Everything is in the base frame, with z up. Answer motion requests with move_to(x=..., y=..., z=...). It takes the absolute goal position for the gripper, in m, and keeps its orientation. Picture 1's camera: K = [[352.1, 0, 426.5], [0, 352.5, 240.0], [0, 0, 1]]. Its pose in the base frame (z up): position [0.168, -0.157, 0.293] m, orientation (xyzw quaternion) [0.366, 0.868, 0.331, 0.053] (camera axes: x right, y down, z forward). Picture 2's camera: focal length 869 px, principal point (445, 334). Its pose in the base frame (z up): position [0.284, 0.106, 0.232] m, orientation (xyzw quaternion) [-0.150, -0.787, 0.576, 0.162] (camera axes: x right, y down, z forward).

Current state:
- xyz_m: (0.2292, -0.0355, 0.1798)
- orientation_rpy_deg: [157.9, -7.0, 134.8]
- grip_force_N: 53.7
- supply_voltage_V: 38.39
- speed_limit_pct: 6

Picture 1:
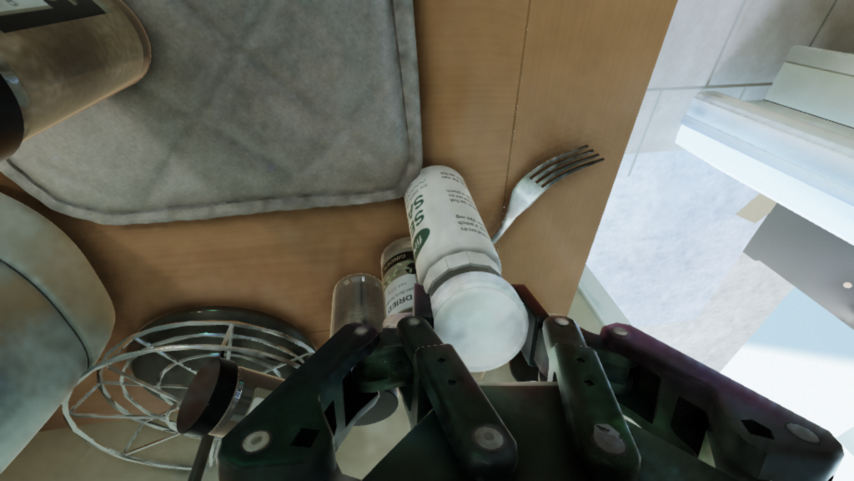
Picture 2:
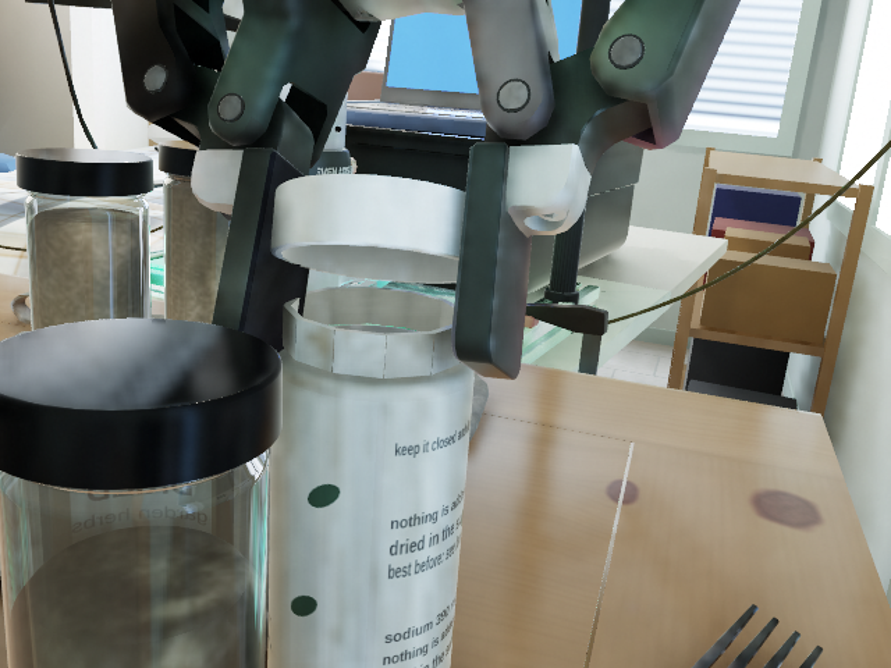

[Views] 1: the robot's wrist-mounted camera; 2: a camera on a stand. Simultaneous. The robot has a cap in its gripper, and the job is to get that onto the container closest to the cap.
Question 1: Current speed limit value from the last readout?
6%

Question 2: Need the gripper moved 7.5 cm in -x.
move_to(x=0.1542, y=-0.0355, z=0.1798)
